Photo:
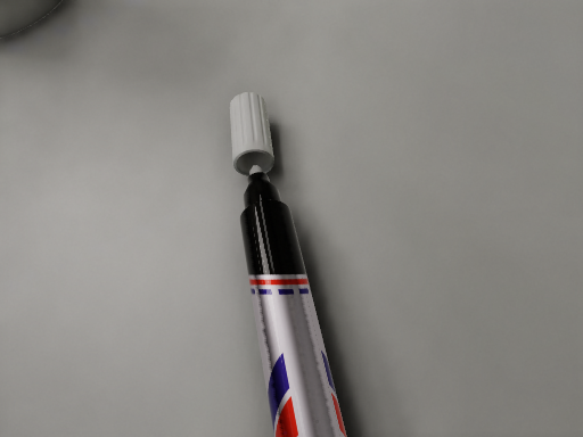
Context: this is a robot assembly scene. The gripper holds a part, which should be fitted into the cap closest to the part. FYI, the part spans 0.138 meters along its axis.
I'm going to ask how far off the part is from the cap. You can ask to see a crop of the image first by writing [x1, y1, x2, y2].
[160, 130, 320, 290]
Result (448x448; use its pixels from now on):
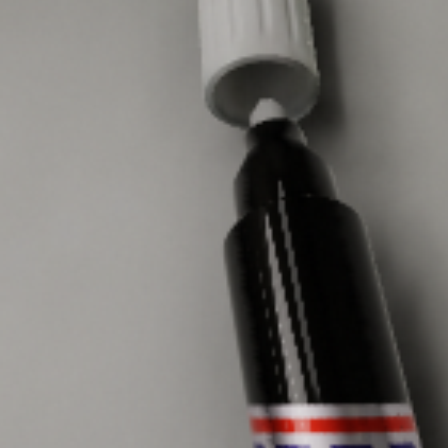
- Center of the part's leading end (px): (265, 101)
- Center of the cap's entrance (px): (262, 95)
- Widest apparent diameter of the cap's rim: 100 px
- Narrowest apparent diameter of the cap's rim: 65 px
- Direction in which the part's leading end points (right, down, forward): [-0.19, -0.76, 0.62]
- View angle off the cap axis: 49°
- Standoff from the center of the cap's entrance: 3.4 mm
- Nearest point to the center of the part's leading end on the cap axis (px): (264, 117)
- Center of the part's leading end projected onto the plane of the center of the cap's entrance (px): (263, 79)
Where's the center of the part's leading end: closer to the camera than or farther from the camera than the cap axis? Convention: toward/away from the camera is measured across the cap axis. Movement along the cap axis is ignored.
Closer
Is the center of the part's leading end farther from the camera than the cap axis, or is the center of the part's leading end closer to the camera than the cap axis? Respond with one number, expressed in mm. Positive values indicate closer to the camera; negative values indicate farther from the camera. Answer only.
2.7
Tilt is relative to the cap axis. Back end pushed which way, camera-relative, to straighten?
Away from the camera.
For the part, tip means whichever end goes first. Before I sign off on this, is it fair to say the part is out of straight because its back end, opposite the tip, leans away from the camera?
No
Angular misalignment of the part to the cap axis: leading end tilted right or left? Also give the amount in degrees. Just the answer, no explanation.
Left, 4°
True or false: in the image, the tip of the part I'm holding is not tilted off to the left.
False
